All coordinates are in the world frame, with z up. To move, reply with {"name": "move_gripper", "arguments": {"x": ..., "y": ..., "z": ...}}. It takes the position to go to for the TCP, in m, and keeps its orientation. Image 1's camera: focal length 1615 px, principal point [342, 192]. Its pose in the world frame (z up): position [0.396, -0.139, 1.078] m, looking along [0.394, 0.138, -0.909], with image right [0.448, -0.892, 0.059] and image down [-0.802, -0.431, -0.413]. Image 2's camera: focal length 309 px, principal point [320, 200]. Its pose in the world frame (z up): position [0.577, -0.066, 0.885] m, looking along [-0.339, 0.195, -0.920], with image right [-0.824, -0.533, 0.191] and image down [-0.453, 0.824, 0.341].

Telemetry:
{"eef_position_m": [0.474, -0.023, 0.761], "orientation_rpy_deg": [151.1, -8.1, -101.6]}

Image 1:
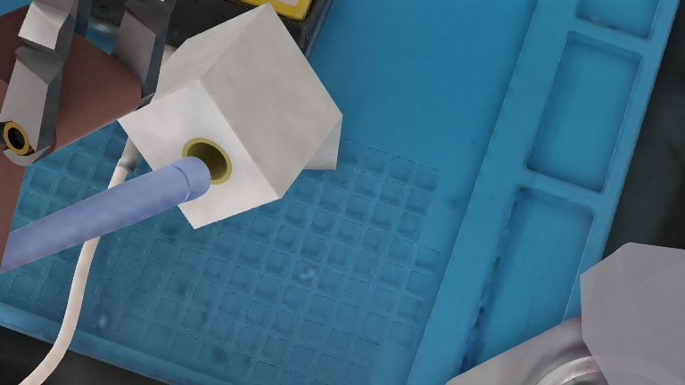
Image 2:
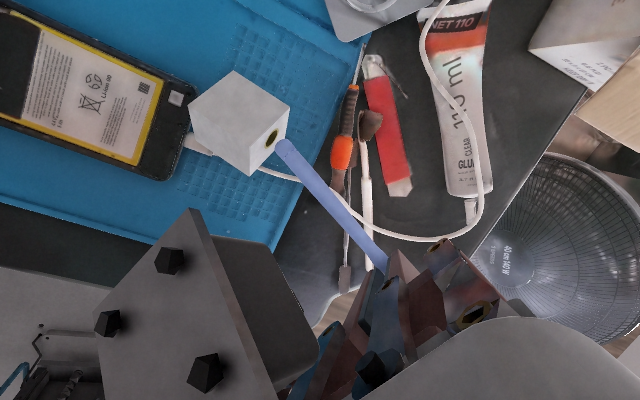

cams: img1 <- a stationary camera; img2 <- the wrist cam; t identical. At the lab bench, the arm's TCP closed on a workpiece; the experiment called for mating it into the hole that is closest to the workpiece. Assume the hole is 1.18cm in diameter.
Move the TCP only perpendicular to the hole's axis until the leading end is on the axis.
{"name": "move_gripper", "arguments": {"x": 0.474, "y": -0.023, "z": 0.761}}
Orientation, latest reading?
[151.1, -8.1, -101.6]
